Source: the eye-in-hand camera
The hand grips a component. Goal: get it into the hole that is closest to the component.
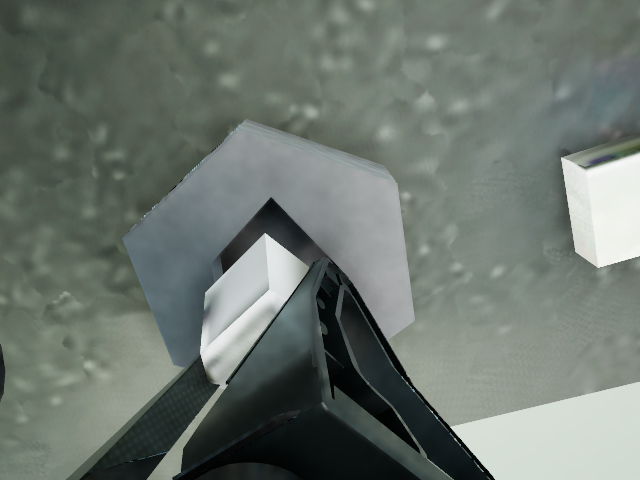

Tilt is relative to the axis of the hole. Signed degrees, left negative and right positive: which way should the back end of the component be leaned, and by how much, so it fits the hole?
-8°
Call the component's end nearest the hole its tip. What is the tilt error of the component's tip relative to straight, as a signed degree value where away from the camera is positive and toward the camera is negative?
-15°
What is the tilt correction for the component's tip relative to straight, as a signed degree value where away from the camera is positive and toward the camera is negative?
+15°
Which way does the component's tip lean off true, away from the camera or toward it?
Toward
